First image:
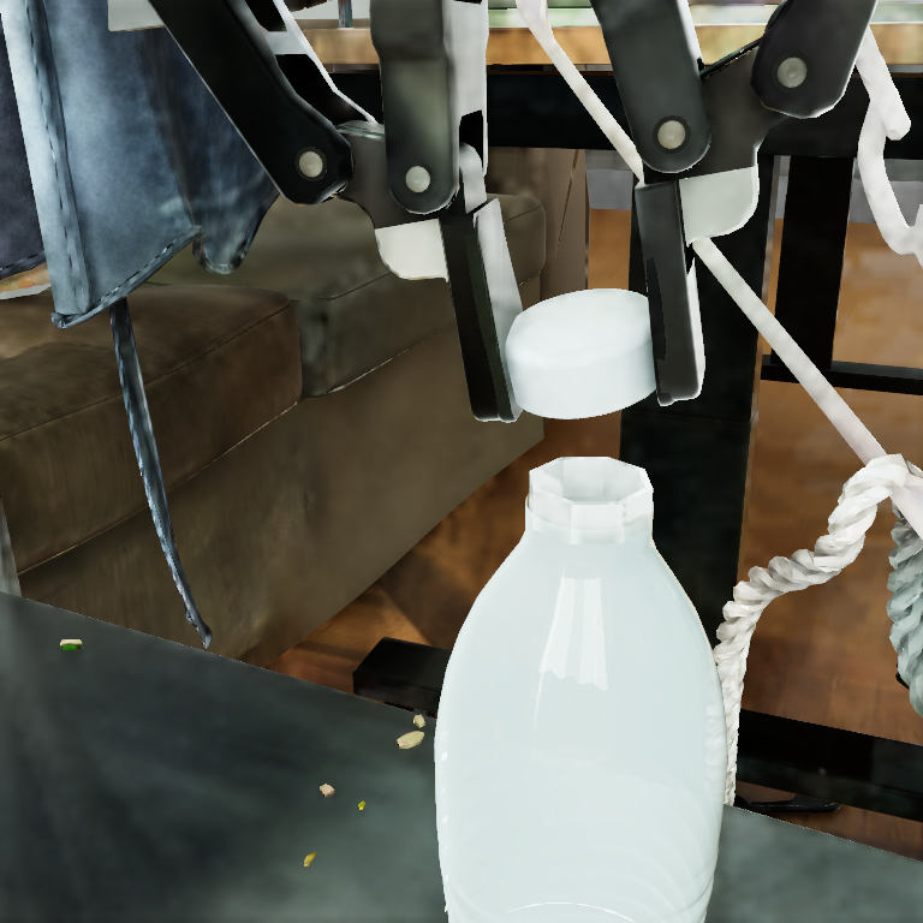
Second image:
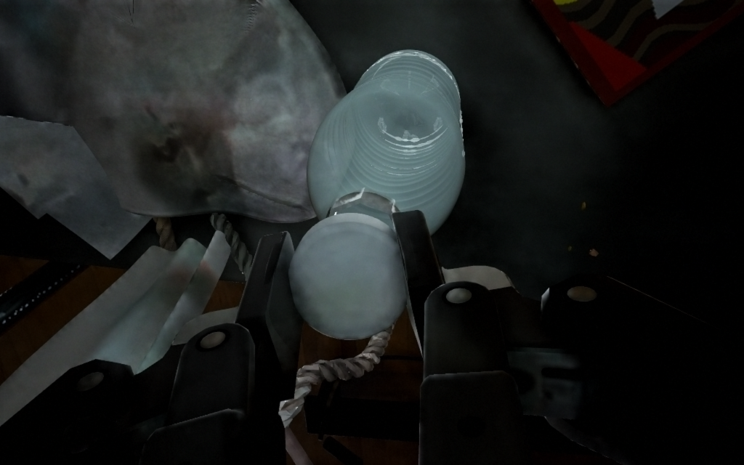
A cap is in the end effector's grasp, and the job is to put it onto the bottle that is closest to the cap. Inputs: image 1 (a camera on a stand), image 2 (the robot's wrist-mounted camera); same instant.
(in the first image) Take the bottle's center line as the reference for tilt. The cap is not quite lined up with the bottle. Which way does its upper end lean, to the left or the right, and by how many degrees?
To the left, 10.8°
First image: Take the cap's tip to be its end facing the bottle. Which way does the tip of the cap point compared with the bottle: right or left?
Right
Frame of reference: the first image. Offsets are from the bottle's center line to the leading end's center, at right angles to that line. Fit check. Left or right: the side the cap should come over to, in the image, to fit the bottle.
Right
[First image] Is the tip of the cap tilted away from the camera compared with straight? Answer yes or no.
yes
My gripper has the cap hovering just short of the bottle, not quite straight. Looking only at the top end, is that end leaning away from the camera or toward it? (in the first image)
Toward the camera.
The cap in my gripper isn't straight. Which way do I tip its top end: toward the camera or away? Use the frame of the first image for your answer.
Away from the camera.
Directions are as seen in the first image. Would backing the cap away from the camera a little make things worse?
No
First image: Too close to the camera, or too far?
Too close.
